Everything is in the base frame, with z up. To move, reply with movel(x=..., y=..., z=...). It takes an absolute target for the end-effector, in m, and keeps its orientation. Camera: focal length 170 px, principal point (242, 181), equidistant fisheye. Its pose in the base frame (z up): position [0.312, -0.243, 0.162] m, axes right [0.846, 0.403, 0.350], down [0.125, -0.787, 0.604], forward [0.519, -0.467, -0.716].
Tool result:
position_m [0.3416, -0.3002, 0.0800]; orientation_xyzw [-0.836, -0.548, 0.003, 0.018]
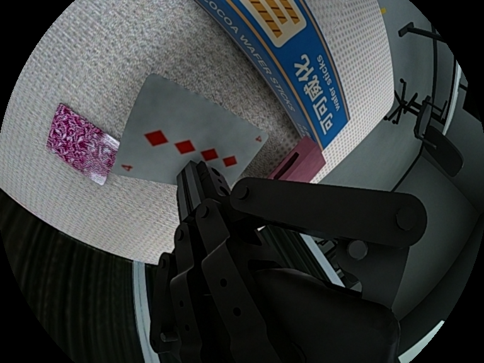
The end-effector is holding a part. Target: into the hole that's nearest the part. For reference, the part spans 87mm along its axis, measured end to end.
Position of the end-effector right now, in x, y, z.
[0.3416, -0.3002, 0.0800]

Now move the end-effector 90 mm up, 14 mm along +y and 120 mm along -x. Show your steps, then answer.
Now at [0.3416, -0.3002, 0.0800]
Move by [-0.1200, 0.0140, 0.0900]
x: 0.3416 - 0.1200 = 0.2216
y: -0.3002 + 0.0140 = -0.2862
z: 0.0800 + 0.0900 = 0.1700
Final answer: movel(x=0.2216, y=-0.2862, z=0.1700)
